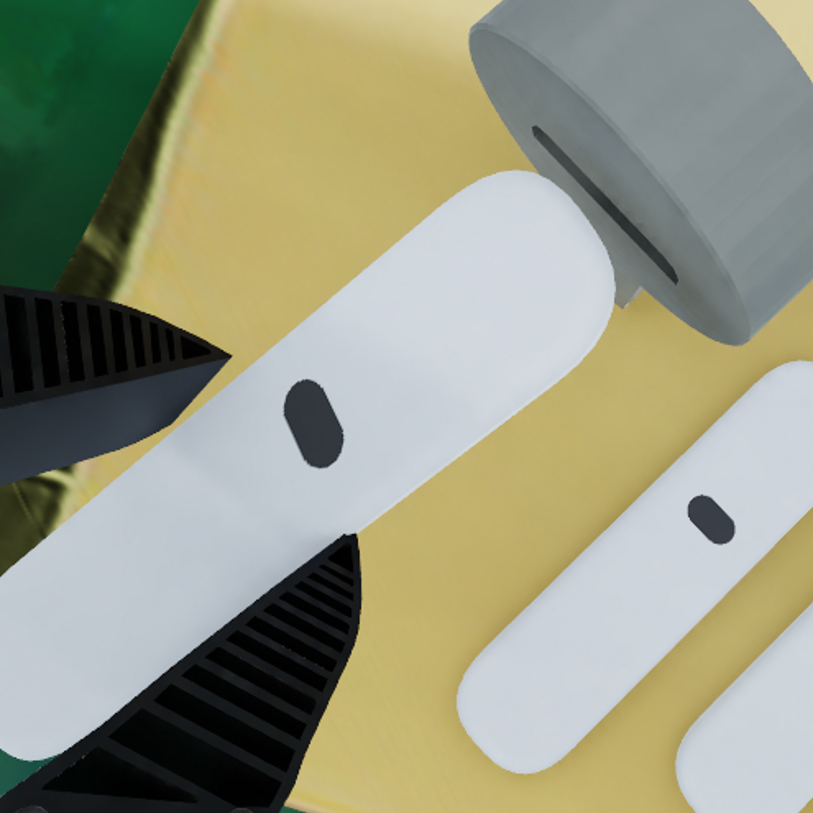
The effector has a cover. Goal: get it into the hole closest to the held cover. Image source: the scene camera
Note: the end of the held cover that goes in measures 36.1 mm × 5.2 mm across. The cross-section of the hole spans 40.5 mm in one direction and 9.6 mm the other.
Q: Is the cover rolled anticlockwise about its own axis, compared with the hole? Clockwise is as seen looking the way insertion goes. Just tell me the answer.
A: yes

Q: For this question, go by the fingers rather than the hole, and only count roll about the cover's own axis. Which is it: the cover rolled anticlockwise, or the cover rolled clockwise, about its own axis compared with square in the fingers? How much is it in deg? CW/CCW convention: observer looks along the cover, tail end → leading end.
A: 18° anticlockwise

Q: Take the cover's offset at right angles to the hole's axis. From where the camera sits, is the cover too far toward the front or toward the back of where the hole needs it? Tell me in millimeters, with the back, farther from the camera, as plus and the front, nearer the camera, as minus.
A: -17 mm

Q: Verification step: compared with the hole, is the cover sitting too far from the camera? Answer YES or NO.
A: NO

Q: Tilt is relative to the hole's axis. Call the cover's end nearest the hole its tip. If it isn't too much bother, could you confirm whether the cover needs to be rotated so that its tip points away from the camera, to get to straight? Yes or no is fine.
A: Yes

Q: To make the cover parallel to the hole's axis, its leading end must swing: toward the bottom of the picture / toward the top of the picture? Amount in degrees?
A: 3° up

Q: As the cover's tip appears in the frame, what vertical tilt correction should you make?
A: Tip tilted up
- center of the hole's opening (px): (604, 202)
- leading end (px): (583, 216)
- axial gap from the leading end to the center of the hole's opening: 8 mm
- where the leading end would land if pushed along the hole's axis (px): (618, 185)
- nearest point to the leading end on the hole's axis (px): (574, 230)
